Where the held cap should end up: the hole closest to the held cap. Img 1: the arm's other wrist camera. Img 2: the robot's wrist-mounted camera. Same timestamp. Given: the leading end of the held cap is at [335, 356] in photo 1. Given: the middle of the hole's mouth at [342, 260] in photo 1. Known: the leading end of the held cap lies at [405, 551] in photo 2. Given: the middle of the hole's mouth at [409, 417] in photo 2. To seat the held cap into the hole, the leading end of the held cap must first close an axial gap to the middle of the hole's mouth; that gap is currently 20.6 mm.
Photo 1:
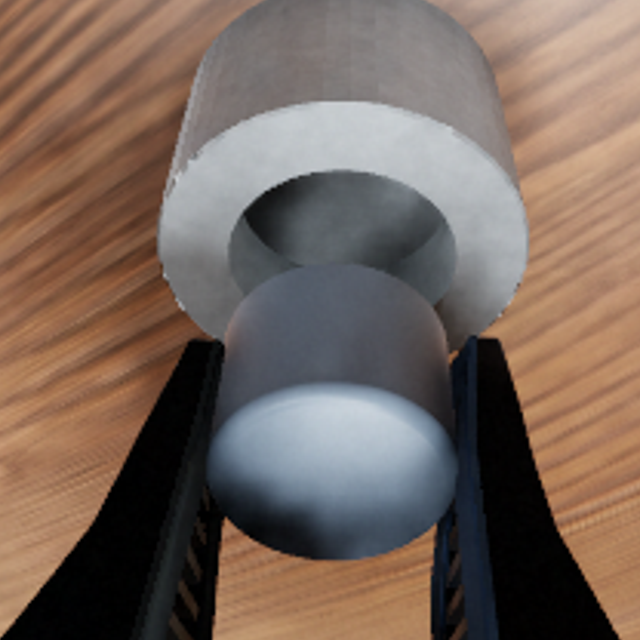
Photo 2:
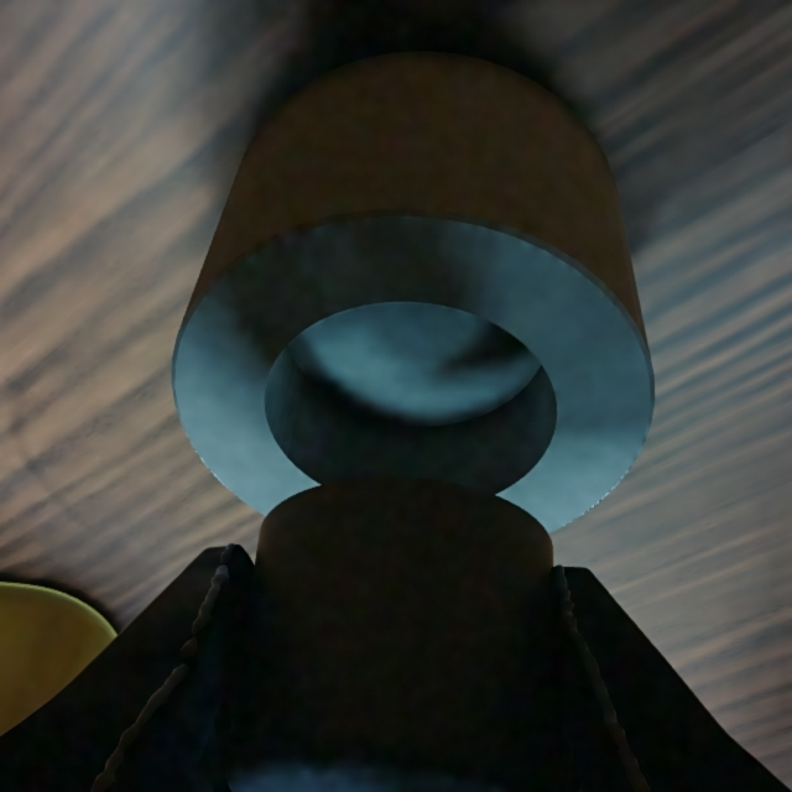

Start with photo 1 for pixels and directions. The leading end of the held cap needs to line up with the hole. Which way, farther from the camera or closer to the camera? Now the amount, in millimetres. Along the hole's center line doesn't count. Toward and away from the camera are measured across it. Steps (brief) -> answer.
Photo 1: leading end at [335, 356], hole at [342, 260]
Photo 2: leading end at [405, 551], hole at [409, 417]
Let g be the gap along the axis, d the offset away from photo 1's camera, and s the offset to the right in photo 1
s ≈ -0.7 mm
In photo 1 it looks 13.9 mm out along the axis: 0.68 g + 0.73 d = 13.9
In photo 2 it looks 14.8 mm out along the axis: 0.71 g - 0.7 d + 0.06 s = 14.8
Solving: g = 20.7 mm, d = -0.2 mm
So: 0.2 mm farther
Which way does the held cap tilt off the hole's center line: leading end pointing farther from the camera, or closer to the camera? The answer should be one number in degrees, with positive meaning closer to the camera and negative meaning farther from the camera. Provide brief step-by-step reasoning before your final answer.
If it were straight, the held cap would be seen about 49° from end-on
It's seen about 38° from end-on
Its tail end leans 49 - 38 = 11° closer to the camera, so its leading end points farther from the camera
So: -11
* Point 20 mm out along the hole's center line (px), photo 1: [340, 354]
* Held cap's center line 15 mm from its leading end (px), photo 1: [333, 426]
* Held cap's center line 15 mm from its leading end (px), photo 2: [397, 687]
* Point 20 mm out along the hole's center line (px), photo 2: [399, 545]
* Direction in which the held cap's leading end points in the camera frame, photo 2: [0.06, -0.81, 0.58]
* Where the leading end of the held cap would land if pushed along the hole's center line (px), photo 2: [415, 419]
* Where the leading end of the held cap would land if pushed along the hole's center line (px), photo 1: [338, 259]
